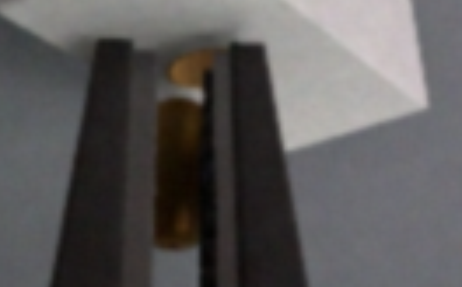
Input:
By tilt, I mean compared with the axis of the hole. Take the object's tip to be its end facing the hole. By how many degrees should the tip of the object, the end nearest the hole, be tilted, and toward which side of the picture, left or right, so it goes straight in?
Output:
8° to the left

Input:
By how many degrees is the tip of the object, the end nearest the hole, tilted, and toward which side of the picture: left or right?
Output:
8° to the right

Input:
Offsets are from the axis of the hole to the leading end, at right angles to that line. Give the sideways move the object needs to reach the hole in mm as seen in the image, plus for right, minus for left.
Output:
+5 mm

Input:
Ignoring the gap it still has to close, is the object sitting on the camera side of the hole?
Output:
No
